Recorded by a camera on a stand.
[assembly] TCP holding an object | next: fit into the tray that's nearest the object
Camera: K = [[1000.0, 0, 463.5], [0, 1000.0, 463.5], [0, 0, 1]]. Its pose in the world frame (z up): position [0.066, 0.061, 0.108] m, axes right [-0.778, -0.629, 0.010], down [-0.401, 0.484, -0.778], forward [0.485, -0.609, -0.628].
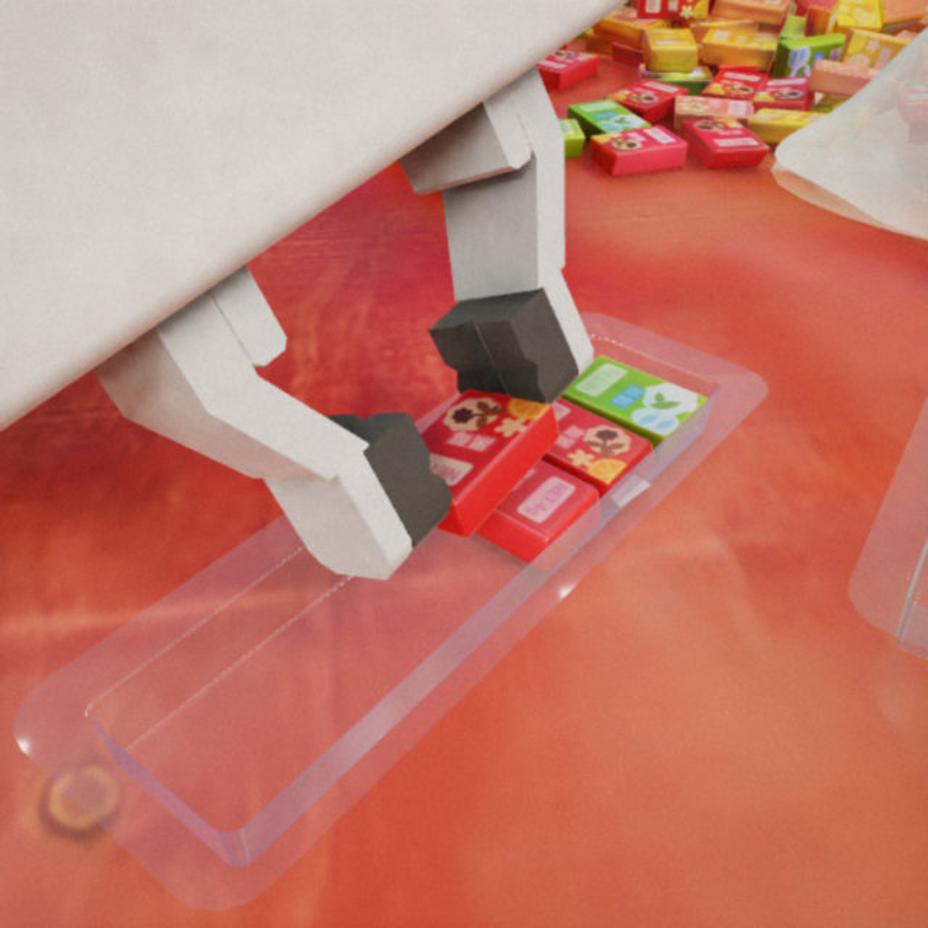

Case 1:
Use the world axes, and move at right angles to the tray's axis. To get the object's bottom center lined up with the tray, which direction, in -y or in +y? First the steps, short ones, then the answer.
Move right ≈ -1.8 mm, along [-0.79, -0.62, 0.00]
Move away from the camera ≈ 0.4 mm, along [0.62, -0.79, 0.00]
y: -1.8 × -0.62 + 0.4 × -0.79 = 0.8 mm
=> +y
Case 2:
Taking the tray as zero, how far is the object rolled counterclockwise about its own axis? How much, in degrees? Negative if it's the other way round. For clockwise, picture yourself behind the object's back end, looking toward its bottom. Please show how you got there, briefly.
Across its bottom, its midline runs from [424, 527] to [520, 428]
Matched to the tray, that would run from [421, 527] to [522, 428]
So it's rolled about 2° counterclockwise
=> 2
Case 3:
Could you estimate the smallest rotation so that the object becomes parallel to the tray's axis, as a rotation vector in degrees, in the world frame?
[8, -13, 0]
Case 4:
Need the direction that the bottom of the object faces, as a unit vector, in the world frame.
[-0.22, -0.13, -0.97]
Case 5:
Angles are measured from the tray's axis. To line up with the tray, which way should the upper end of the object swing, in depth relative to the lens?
Toward the lens
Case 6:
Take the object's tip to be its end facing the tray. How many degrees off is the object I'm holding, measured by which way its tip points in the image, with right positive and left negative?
15°
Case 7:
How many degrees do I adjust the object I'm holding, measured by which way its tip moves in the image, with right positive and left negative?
-15°
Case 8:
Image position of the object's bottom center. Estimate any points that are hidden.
[474, 475]
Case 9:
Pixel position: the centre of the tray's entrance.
[462, 517]
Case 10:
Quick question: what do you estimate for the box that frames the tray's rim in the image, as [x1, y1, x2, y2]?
[81, 333, 722, 841]
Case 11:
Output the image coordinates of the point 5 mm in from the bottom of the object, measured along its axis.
[466, 450]
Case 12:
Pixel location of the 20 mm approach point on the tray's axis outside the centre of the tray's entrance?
[463, 416]
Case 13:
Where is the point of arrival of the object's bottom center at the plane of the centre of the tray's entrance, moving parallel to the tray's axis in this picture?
[473, 519]
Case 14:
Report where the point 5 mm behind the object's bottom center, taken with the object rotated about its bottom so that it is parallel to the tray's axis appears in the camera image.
[475, 450]
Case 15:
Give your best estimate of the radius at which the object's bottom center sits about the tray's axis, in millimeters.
1.9
